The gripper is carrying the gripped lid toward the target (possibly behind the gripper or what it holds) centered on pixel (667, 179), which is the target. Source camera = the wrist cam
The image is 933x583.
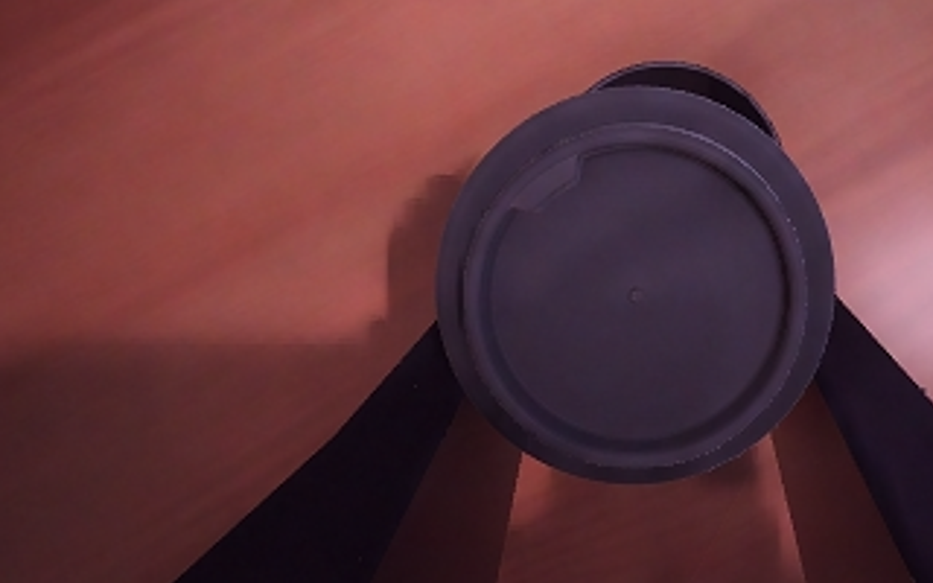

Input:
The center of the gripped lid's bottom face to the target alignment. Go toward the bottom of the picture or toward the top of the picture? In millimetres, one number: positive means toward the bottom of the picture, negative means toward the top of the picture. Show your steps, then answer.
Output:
Bottom at (637, 281), target at (667, 179)
Gap along the axis ≈ 29.0 mm
Pushed straight on, it lands at (641, 281)
Its miss has a component of 102.2 px toward the bottom of the picture
Scale that way ≈ 8.0 px/mm
Offset = 102.2 / 8.0 = 12.8 mm
Answer: -12.8

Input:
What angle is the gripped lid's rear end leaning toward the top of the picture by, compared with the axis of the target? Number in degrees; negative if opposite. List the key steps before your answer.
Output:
Bottom at (637, 281)
10 mm back along its center line: (636, 305)
If it were straight, that would be at (635, 282)
The difference has a component of 23.0 px toward the bottom of the picture
At about 12.28 px/mm, that's 23.0 / 12.28 = 1.9 mm
Its rear end leans asin(1.9 / 10) = 11° that way, so its bottom points toward the top of the picture
Answer: -11
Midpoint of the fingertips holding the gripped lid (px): (643, 265)
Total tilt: 11 deg
